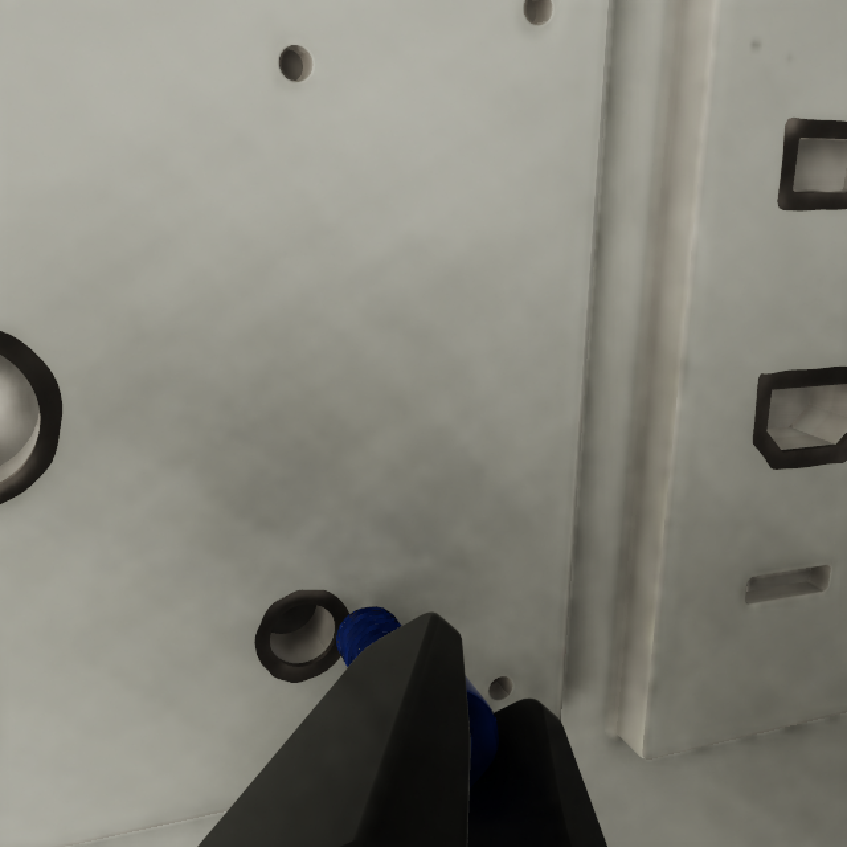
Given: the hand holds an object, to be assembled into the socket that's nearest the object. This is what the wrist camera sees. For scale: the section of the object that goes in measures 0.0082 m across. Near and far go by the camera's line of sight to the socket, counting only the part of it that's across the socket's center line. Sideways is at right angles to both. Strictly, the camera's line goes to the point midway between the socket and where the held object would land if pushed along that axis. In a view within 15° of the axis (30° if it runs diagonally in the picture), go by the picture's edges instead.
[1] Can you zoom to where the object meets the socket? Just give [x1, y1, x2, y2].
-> [220, 460, 480, 720]
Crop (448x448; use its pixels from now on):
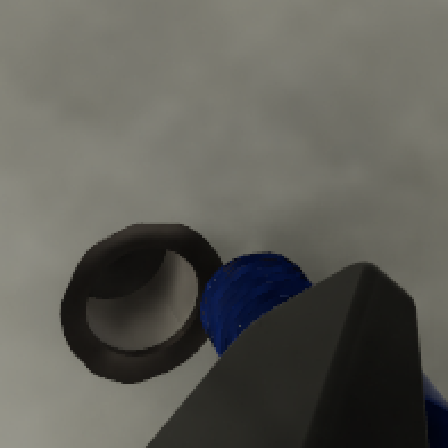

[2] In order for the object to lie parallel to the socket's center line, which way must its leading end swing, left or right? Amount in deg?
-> left, 1°

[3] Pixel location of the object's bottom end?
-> (254, 301)

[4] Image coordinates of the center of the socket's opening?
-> (144, 302)

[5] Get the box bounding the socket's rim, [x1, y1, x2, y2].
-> [86, 248, 200, 356]

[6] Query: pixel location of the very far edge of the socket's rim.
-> (171, 345)

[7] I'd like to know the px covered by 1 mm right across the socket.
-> 13.7

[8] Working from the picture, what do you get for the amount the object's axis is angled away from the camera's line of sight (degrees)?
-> 28°

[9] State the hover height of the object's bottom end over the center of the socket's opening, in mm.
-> 5.4 mm

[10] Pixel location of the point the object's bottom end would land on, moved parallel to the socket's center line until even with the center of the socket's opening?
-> (232, 269)
